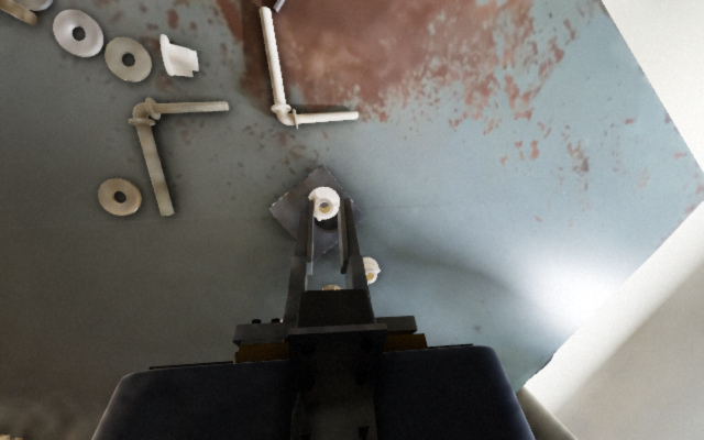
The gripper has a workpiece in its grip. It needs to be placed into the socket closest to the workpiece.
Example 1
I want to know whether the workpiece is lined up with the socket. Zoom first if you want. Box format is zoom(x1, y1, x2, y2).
zoom(240, 150, 360, 270)
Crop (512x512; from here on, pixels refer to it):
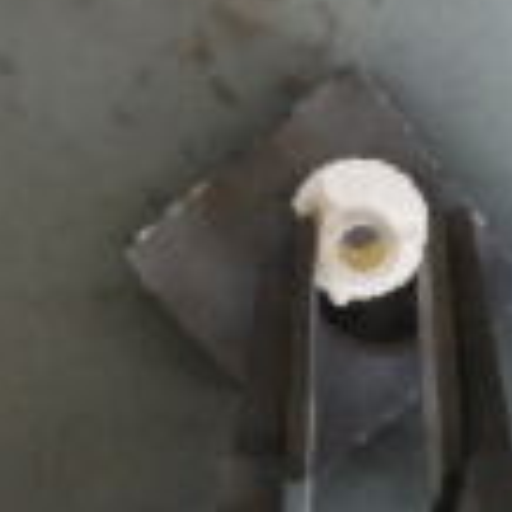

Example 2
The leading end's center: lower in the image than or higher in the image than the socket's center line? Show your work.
Leading end at [359, 227], socket at [384, 281]
Gap along the axis ≈ 5.4 mm
Pushed straight in, it lands at [358, 225]
Its miss has a component of 56.7 px up in the image
Scale that way ≈ 5.55 px/mm
Offset = 56.7 / 5.55 = 10.2 mm
=> Higher

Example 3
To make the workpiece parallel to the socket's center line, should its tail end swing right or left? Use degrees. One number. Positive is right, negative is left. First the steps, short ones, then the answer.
Leading end at [359, 227]
10 mm back along its center line: [360, 239]
If it were straight, that would be at [360, 233]
The difference has a component of 0.3 px right
At about 6.18 px/mm, that's 0.3 / 6.18 = 0.0 mm
Its tail end leans asin(0.0 / 10) = 0° that way
=> 0

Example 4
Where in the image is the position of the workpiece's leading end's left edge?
[289, 228]

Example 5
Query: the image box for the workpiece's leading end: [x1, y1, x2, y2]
[289, 158, 428, 294]

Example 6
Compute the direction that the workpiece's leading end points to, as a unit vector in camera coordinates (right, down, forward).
[-0.14, -0.25, 0.96]

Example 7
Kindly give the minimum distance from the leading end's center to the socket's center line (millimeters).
11.1 mm
